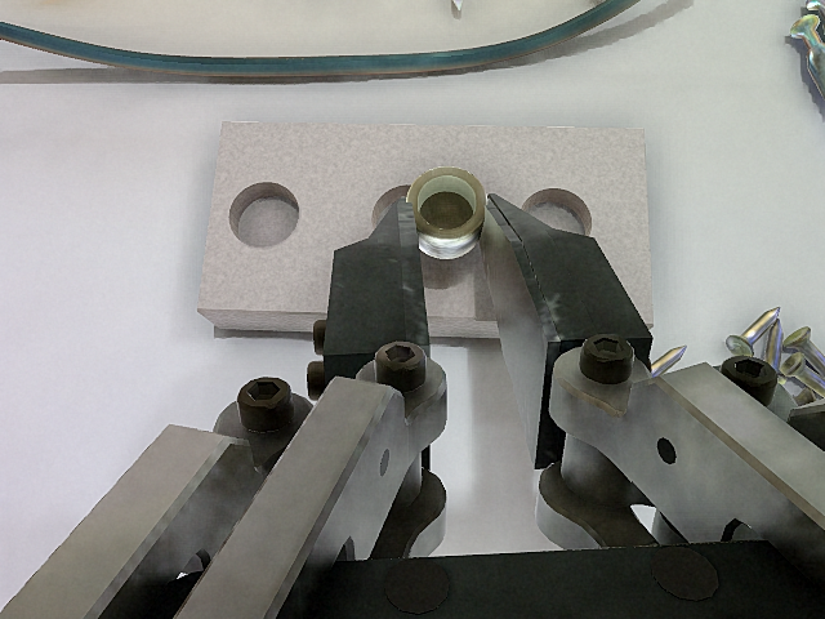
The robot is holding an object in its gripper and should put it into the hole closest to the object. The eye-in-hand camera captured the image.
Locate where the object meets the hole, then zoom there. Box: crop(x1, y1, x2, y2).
crop(330, 140, 580, 390)
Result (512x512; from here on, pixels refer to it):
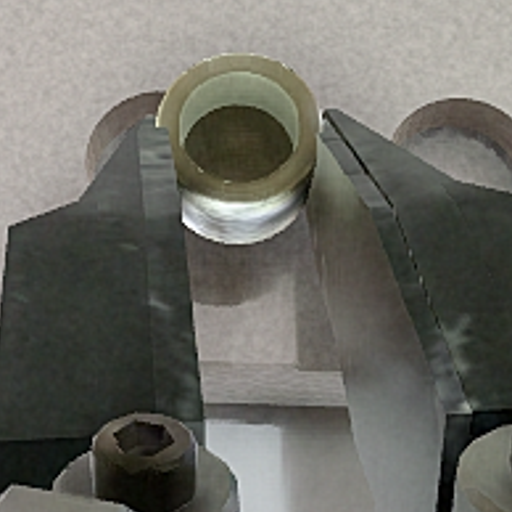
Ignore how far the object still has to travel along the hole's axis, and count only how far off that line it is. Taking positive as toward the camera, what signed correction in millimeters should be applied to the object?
-6.8 mm
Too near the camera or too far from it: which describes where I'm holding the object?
Too near the camera.
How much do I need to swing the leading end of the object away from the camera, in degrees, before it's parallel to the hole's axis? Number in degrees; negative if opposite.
+1
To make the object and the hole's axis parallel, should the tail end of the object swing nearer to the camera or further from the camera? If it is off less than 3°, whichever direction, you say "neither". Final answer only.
neither
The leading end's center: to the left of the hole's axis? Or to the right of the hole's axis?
right
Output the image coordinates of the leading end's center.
(236, 179)
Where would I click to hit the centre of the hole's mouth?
(159, 159)
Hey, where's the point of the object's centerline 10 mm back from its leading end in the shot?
(239, 134)
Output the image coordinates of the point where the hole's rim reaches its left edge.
(85, 165)
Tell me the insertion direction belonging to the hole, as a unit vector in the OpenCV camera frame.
[0.05, 0.27, 0.96]
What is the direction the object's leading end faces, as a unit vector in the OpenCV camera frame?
[0.03, 0.29, 0.96]
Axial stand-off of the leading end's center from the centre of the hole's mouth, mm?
9.5 mm
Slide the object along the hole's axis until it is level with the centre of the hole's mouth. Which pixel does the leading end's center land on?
(237, 214)
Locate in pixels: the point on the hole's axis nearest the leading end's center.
(153, 120)
